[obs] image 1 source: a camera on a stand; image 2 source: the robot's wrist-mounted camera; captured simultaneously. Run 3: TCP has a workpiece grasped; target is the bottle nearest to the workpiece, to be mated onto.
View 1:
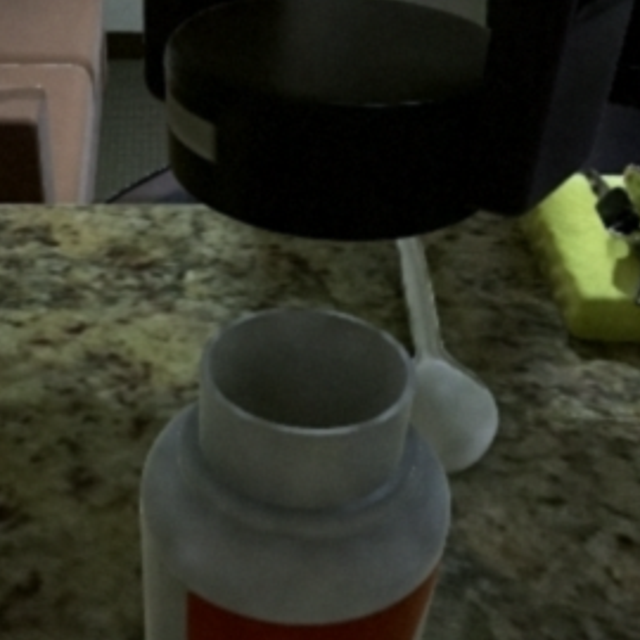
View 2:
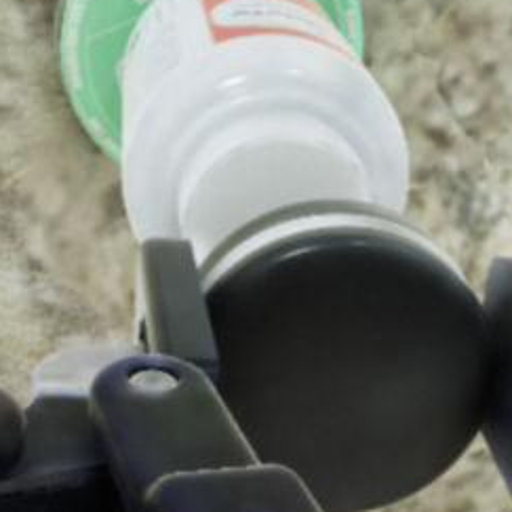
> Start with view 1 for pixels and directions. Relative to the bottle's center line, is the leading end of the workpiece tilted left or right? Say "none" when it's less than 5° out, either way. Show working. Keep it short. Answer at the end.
Leading end at [332, 161]
10 mm back along its center line: [340, 79]
If it were straight, that would be at [341, 79]
The difference has a component of 1.1 px left
At about 8.73 px/mm, that's 1.1 / 8.73 = 0.1 mm
Its rear end leans asin(0.1 / 10) = 1° that way, so its leading end points right
So: none
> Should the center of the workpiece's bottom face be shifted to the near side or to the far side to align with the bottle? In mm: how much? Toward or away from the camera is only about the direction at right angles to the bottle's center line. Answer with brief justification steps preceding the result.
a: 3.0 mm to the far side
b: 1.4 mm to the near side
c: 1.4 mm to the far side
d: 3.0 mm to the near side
View 1: leading end at [332, 161], bottle at [307, 364]
View 2: leading end at [322, 335], bottle at [281, 230]
Let g be the gap along the axis, d the offset away from view 1's camera, and s the offset to the right in view 1
s ≈ 0.4 mm
In view 1 it looks 24.9 mm out along the axis: 0.81 g + 0.58 d = 24.9
In view 2 it looks 15.2 mm out along the axis: 0.38 g - 0.92 d - 0.11 s = 15.2
Solving: g = 32.9 mm, d = -3.0 mm
So: a
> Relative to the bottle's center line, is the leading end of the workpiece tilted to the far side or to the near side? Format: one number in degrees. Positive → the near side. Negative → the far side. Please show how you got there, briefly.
If it were straight, the workpiece would be seen about 67° from end-on
It's seen about 65° from end-on
Its rear end leans 67 - 65 = 2° to the near side, so its leading end points to the far side
So: -2
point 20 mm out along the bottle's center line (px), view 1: [320, 243]
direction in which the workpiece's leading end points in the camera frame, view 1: [-0.03, 0.77, 0.64]
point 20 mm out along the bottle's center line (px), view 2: [298, 280]
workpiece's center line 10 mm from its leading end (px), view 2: [334, 370]
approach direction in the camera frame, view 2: [-0.01, -0.36, 0.93]
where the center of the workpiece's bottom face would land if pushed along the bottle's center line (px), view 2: [292, 245]
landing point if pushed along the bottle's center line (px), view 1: [309, 377]
